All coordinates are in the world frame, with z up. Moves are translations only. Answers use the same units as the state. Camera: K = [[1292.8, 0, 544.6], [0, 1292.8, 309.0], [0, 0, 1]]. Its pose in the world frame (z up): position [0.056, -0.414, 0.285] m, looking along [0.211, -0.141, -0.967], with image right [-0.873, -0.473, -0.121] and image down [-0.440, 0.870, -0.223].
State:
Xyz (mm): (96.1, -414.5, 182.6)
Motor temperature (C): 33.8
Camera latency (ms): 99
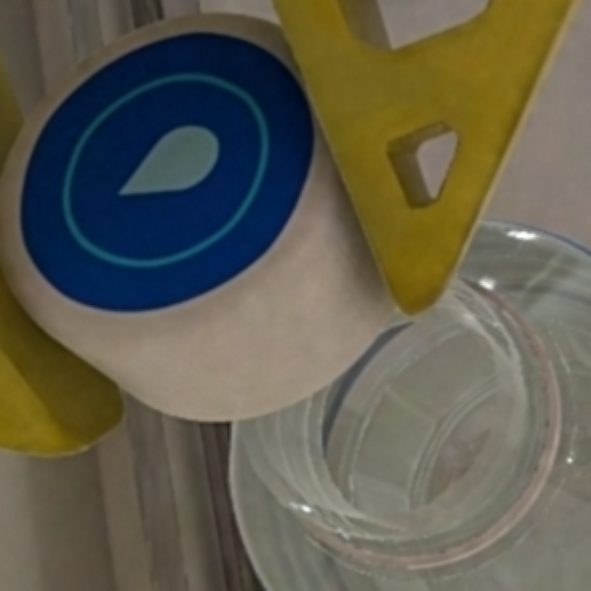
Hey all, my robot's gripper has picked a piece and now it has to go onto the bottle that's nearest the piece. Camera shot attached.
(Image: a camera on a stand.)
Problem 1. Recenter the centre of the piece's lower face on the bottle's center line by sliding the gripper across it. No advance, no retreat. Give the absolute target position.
(82.9, -409.3, 182.6)
